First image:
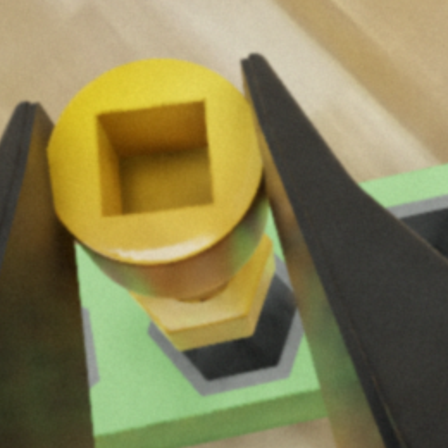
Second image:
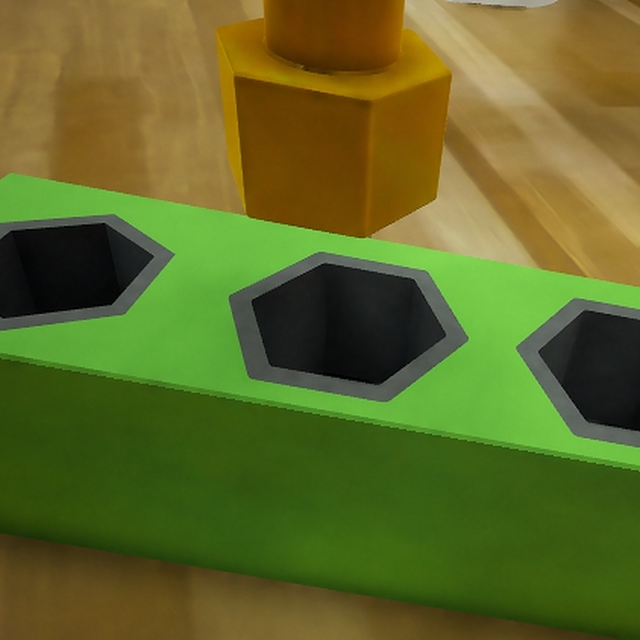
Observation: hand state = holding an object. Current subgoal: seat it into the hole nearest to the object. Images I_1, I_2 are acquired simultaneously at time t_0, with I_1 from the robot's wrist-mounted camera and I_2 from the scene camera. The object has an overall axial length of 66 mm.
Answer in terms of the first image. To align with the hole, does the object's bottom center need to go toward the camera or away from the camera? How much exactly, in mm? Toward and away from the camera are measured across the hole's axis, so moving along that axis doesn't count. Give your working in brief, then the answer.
The first image: bottom at (204, 283), hole at (230, 314)
The second image: bottom at (333, 181), hole at (349, 318)
Let g be the gap along the axis, d the offset away from the first image's camera, and s the offset to the right in the first image
s ≈ -3.0 mm
In the first image it looks 7.6 mm out along the axis: 0.27 g + 0.96 d + 0.03 s = 7.6
In the second image it looks 18.7 mm out along the axis: 0.78 g + 0.62 d - 0.05 s = 18.7
Solving: g = 22.4 mm, d = 1.7 mm
Answer: 1.7 mm toward
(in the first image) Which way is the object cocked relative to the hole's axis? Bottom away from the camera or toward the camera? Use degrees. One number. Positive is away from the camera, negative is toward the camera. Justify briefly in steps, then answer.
If it were straight, the object would be seen about 18° from end-on
It's seen about 15° from end-on
Its upper end leans 18 - 15 = 3° toward the camera, so its bottom points away from the camera
Answer: 3
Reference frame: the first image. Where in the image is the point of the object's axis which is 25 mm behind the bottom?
(189, 247)
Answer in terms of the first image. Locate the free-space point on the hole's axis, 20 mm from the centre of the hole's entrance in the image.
(222, 289)
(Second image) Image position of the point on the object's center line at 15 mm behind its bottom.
(334, 73)
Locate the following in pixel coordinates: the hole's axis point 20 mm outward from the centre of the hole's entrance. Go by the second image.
(353, 205)
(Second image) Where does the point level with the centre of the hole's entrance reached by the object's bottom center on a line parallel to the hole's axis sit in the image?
(330, 309)
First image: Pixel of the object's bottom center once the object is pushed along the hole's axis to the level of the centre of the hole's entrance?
(215, 311)
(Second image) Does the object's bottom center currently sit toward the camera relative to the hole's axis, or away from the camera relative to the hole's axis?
Away
